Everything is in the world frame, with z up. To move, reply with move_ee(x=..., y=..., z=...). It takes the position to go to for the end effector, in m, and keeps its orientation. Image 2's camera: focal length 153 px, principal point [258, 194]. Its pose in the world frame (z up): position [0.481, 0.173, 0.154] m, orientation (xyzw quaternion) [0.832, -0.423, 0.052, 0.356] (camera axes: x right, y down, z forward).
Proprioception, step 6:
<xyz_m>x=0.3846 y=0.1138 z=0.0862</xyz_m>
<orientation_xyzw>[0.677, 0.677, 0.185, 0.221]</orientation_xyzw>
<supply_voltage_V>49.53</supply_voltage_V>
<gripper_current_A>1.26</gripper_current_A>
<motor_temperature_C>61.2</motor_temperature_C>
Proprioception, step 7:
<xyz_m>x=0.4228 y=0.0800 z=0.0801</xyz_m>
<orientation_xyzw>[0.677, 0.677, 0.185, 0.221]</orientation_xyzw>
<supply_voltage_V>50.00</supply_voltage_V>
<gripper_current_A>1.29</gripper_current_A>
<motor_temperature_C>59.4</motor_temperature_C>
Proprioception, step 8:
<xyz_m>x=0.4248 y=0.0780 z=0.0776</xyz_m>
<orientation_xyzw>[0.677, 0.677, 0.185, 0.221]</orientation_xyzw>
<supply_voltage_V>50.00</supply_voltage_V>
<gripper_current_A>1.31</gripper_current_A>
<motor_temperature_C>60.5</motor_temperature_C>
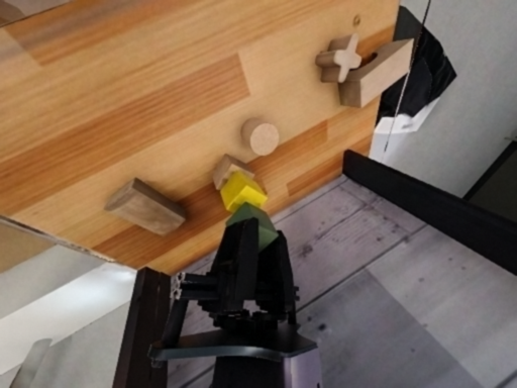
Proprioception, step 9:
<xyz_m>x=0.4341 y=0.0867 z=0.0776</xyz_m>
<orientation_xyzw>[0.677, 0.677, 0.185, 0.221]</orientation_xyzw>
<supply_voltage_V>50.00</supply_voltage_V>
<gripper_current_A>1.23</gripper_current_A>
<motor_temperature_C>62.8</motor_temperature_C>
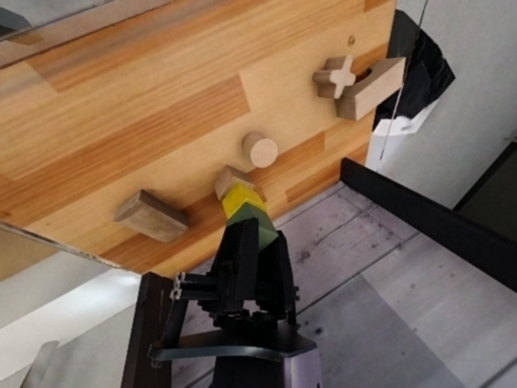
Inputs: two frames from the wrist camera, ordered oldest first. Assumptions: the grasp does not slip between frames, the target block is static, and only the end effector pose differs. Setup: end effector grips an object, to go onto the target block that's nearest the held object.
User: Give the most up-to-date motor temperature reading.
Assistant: 62.8 C
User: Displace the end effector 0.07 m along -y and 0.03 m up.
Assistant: move_ee(x=0.4341, y=0.0167, z=0.1076)
